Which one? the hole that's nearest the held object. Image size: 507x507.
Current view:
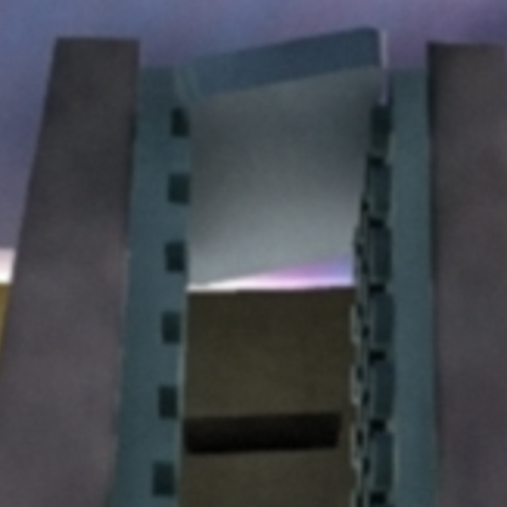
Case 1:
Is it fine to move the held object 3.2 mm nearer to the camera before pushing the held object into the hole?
Not yet. Twist the held object 10.8° clockwise, as seen from its tail end. Then make that move, and guide it straight in.

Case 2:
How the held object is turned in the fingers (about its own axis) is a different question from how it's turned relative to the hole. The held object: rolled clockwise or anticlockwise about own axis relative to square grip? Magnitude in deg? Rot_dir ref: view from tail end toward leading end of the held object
Anticlockwise, 13.4°

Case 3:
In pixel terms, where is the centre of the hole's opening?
(262, 433)

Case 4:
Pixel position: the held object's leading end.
(266, 259)

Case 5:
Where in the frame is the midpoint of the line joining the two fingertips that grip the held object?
(276, 193)

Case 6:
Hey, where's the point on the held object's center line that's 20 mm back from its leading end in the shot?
(276, 153)

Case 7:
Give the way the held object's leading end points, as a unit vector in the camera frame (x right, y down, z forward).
[-0.14, 0.45, 0.88]

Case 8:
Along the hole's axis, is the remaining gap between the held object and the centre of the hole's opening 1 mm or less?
No

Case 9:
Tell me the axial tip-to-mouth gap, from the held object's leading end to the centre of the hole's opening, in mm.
31.9 mm

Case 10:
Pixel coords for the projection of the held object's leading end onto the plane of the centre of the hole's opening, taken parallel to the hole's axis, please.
(263, 394)

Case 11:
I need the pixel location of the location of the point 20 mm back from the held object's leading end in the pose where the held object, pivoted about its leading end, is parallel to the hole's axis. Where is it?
(268, 148)
